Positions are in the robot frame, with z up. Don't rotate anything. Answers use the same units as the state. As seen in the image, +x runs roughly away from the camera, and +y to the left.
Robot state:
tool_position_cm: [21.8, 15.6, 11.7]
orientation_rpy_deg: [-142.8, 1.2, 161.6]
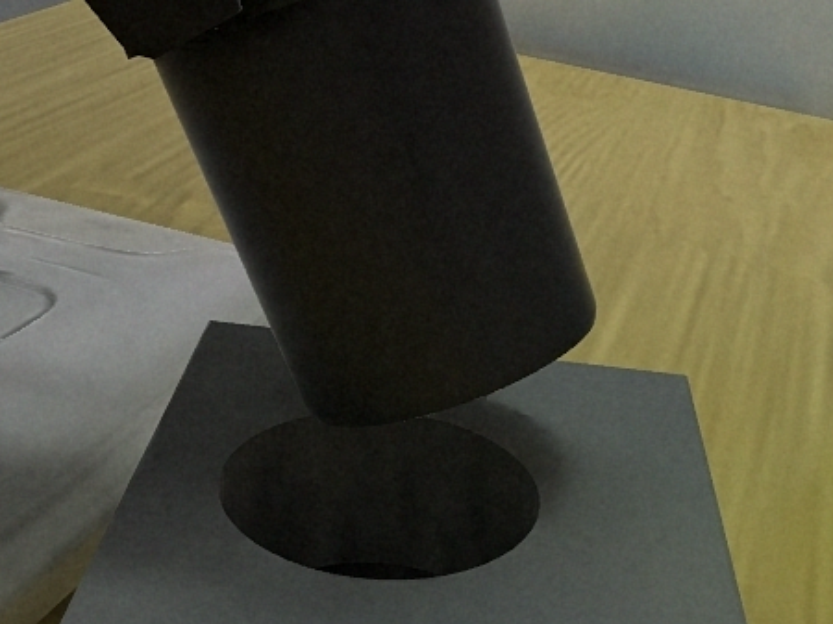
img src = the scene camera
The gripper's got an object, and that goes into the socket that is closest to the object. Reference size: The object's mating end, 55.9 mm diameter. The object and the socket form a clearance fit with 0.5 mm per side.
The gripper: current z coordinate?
11.7
